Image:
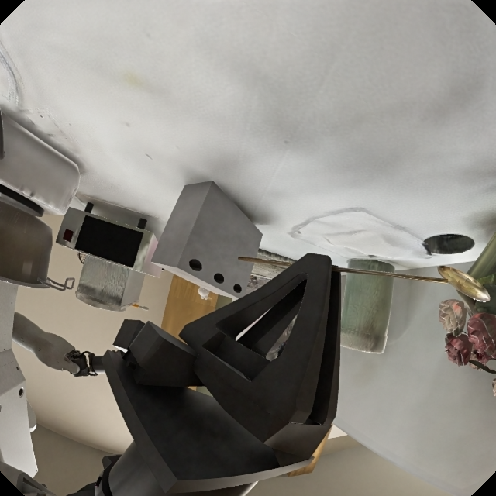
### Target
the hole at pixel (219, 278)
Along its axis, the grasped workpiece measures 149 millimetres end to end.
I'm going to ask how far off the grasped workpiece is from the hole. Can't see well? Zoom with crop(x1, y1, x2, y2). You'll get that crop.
crop(180, 190, 280, 290)
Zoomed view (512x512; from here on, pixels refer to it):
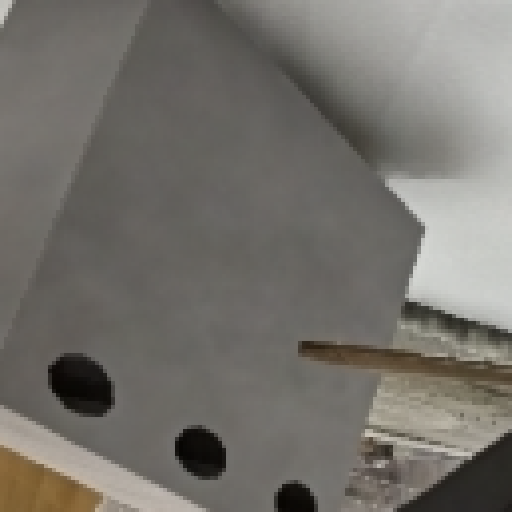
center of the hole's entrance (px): (201, 452)
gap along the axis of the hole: 17.2 mm
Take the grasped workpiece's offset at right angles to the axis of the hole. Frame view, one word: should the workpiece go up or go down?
down
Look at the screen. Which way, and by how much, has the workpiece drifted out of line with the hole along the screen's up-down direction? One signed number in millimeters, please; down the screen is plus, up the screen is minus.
-16.6 mm
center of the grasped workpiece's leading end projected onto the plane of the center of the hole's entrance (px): (207, 338)
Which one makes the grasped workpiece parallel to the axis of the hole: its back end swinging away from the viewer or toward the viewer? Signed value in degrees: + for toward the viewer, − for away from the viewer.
-11.7
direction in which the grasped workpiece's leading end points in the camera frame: [-0.70, -0.05, 0.71]
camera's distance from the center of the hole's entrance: 17.4 cm
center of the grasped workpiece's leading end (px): (302, 350)
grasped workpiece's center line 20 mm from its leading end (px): (411, 363)
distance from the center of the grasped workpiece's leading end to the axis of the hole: 16.8 mm
